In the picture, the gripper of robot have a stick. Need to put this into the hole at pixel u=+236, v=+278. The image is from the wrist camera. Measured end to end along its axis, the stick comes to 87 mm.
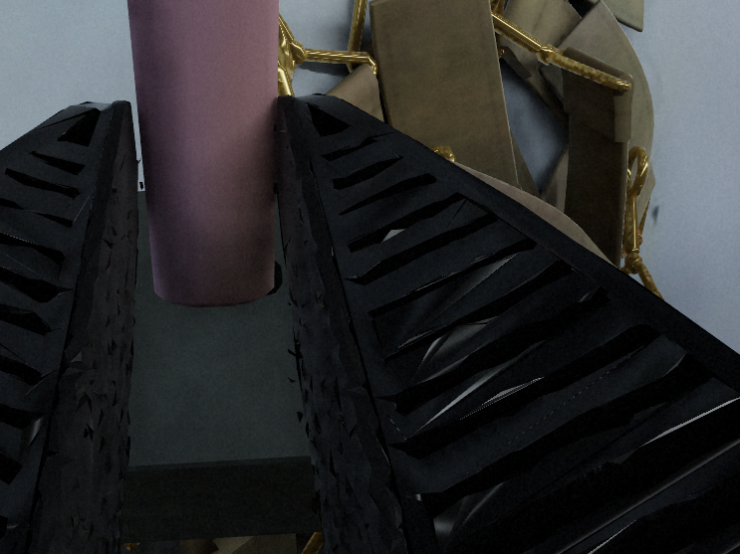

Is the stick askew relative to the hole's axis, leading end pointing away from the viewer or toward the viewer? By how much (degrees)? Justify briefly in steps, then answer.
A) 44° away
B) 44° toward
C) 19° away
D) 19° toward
Leading end at [214, 293]
30 mm back along its center line: [204, 39]
If it were straight, that would be at [183, 131]
The difference has a component of 100.2 px away from the viewer
At about 10.37 px/mm, that's 100.2 / 10.37 = 9.7 mm
Its back end leans asin(9.7 / 30) = 19° that way, so its leading end points toward the viewer
Answer: D
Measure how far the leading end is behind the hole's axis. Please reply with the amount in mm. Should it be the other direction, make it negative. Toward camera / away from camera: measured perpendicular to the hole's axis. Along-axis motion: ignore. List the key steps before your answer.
Leading end at [214, 293], hole at [236, 278]
Gap along the axis ≈ 33.0 mm
Pushed straight in, it lands at [234, 396]
Its miss has a component of 115.9 px toward the viewer
Scale that way ≈ 7.04 px/mm
Offset = 115.9 / 7.04 = 16.5 mm
Answer: -16.5
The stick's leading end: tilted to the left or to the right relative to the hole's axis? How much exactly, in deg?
5° left
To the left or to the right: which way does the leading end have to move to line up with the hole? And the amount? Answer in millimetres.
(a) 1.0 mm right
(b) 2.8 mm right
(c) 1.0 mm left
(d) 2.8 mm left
b
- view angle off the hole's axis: 25°
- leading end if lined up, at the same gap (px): [218, 152]
